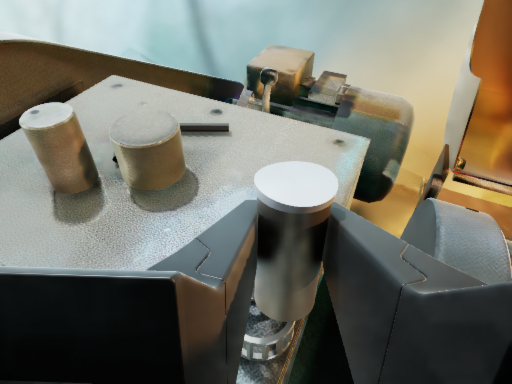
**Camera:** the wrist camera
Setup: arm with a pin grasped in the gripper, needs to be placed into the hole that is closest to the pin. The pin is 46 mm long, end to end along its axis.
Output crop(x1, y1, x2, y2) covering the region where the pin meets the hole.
crop(210, 120, 450, 360)
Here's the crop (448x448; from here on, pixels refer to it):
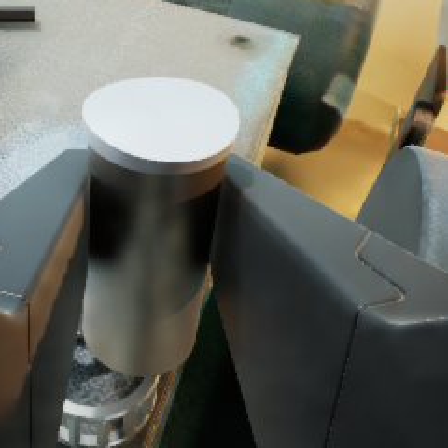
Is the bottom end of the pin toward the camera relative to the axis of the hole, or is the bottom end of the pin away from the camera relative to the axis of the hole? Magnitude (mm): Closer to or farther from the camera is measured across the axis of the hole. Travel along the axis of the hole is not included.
Away, 3 mm
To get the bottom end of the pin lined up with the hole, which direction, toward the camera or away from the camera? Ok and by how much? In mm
Toward, 3 mm
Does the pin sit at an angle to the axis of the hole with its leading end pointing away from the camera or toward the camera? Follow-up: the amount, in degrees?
Toward, 9°
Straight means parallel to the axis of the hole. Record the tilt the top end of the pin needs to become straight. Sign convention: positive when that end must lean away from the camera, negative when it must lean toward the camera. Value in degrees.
-9°
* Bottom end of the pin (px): [138, 330]
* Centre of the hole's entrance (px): [93, 350]
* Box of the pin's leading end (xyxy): [83, 288, 195, 378]
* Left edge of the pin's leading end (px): [83, 324]
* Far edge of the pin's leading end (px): [141, 288]
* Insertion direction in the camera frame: [-0.02, 0.73, 0.69]
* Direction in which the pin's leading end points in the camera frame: [-0.02, 0.83, 0.56]
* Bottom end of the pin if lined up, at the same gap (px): [93, 341]
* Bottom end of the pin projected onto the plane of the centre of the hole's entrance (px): [137, 340]
